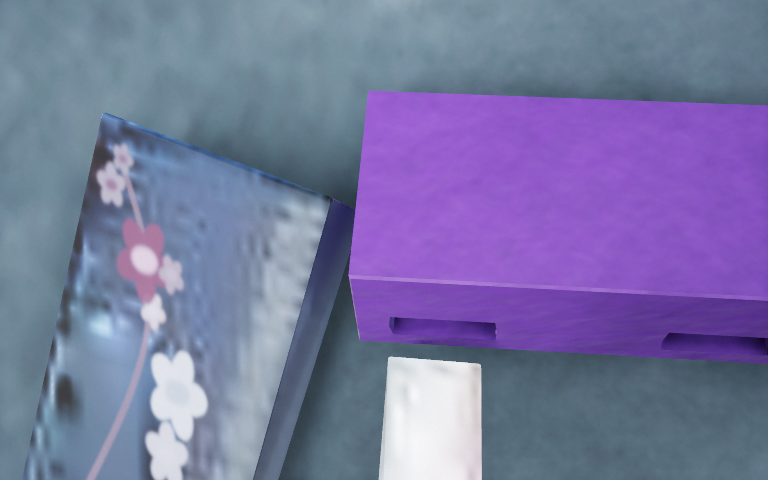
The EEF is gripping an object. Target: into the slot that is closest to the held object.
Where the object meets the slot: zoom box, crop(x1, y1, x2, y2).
crop(340, 200, 620, 480)
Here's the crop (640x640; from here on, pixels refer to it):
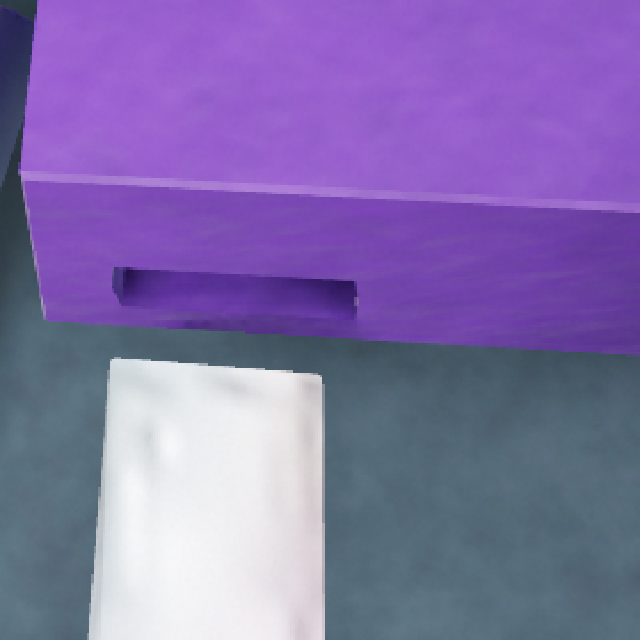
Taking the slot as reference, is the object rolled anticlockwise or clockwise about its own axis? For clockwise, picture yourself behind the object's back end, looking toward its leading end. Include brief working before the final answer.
Across its leading end, its midline runs from (108, 368) to (320, 388)
Matched to the slot, that would run from (108, 373) to (322, 383)
So it's rolled about 7° clockwise
=> Clockwise
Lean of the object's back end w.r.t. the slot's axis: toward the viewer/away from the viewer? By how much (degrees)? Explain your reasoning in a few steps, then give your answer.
If it were straight, the object would be seen about 70° from end-on
It's seen about 69° from end-on
Its back end leans 70 - 69 = 1° toward the viewer, so its leading end points away from the viewer
=> Toward, 1°
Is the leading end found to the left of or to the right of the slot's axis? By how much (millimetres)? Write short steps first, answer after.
Leading end at (215, 378), slot at (235, 294)
Gap along the axis ≈ 8.6 mm
Pushed straight in, it lands at (219, 292)
Its miss has a component of 15.8 px to the left
Scale that way ≈ 10.49 px/mm
Offset = 15.8 / 10.49 = 1.5 mm
=> Left, 1.5 mm
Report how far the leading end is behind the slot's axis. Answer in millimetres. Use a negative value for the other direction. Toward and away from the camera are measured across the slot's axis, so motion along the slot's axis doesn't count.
-0.2
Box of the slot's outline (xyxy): [112, 268, 357, 319]
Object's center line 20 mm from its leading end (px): (206, 592)
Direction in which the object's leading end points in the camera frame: [0.07, -0.87, 0.48]
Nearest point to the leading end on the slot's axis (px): (231, 379)
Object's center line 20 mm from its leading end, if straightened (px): (204, 592)
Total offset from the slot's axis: 1.5 mm
